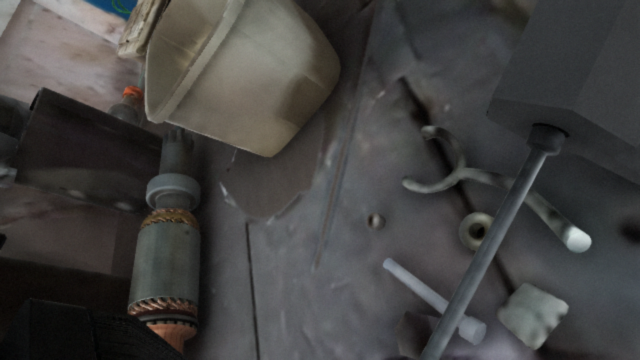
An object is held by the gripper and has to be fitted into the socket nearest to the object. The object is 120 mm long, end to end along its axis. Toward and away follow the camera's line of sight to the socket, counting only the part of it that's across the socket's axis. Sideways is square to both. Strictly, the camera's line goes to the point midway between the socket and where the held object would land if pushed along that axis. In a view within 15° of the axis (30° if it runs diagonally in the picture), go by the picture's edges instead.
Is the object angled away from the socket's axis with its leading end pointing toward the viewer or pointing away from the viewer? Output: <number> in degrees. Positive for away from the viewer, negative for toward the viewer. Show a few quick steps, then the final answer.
Leading end at (548, 132)
50 mm back along its center line: (451, 319)
If it were straight, that would be at (456, 319)
The difference has a component of 3.7 px toward the viewer
At about 0.75 px/mm, that's 3.7 / 0.75 = 4.9 mm
Its back end leans asin(4.9 / 50) = 6° that way, so its leading end points away from the viewer
So: 6
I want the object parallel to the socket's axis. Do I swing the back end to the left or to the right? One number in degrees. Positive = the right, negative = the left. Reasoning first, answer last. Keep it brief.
Leading end at (548, 132)
50 mm back along its center line: (451, 319)
If it were straight, that would be at (456, 319)
The difference has a component of 4.3 px to the left
At about 4.65 px/mm, that's 4.3 / 4.65 = 0.9 mm
Its back end leans asin(0.9 / 50) = 1° that way, so its leading end points to the right
So: 1
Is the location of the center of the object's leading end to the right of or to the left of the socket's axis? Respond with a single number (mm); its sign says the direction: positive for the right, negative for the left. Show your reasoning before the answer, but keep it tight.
Leading end at (548, 132), socket at (550, 130)
Gap along the axis ≈ 0.8 mm
Pushed straight in, it lands at (550, 129)
Its miss has a component of 0.6 px to the left
Scale that way ≈ 4.65 px/mm
Offset = 0.6 / 4.65 = 0.1 mm
So: -0.1
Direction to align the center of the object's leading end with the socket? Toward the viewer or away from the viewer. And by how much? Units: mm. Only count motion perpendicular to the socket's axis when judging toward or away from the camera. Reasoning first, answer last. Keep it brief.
Leading end at (548, 132), socket at (550, 130)
Gap along the axis ≈ 0.8 mm
Pushed straight in, it lands at (550, 129)
Its miss has a component of 0.8 px toward the viewer
Scale that way ≈ 1.29 px/mm
Offset = 0.8 / 1.29 = 0.6 mm
So: 0.6 mm away
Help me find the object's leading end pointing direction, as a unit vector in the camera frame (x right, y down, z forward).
[0.48, -0.87, 0.06]
